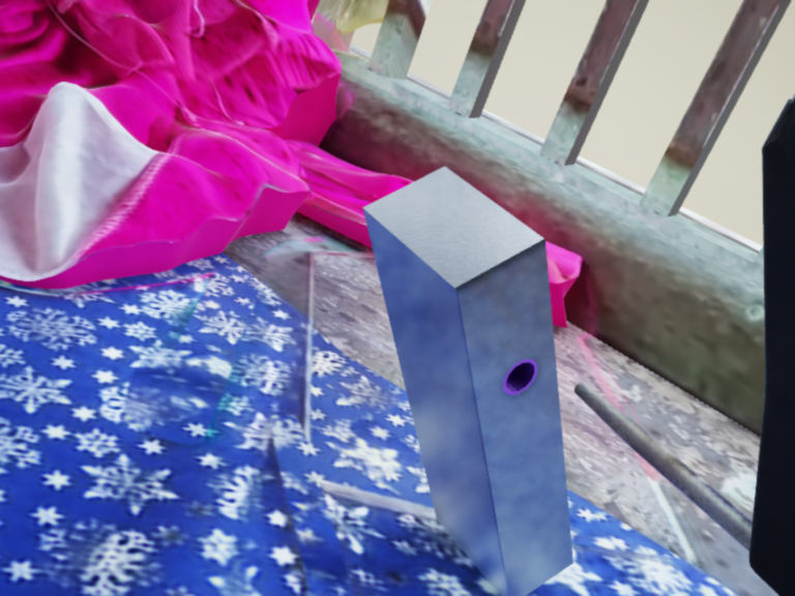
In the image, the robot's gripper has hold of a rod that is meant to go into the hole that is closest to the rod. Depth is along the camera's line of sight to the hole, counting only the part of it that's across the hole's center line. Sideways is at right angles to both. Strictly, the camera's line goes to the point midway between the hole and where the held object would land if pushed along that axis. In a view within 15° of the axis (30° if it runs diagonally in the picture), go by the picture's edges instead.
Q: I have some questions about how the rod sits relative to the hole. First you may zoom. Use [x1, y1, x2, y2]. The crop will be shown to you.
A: [460, 230, 710, 480]
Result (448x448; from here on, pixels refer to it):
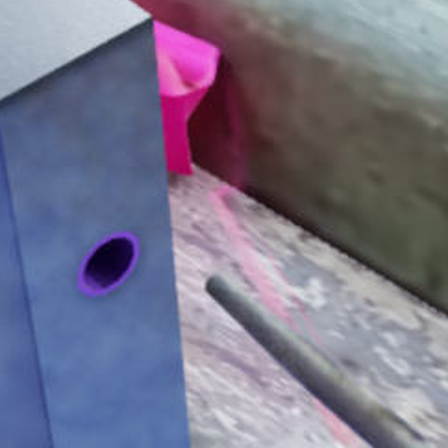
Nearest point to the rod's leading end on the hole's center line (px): (180, 329)
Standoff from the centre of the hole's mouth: 14.4 mm
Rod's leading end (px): (209, 279)
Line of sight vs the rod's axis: 57 degrees
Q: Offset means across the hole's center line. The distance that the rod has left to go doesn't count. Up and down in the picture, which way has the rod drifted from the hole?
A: Up
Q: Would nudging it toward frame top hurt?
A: Yes
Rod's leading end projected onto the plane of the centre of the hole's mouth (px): (135, 215)
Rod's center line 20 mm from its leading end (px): (325, 380)
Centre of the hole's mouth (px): (108, 264)
